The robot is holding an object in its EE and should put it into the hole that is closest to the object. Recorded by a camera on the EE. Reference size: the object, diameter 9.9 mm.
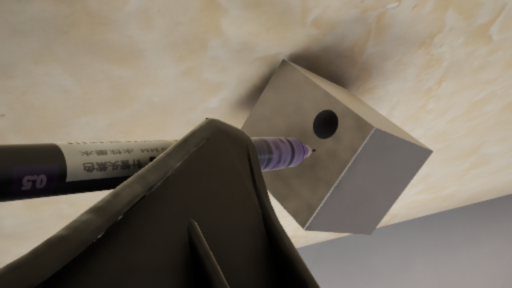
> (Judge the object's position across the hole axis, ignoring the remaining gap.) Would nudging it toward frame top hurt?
No
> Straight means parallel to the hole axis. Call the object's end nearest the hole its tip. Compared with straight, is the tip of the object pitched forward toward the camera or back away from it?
The tip is pitched back away from the camera.
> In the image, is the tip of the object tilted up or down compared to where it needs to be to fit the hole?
up
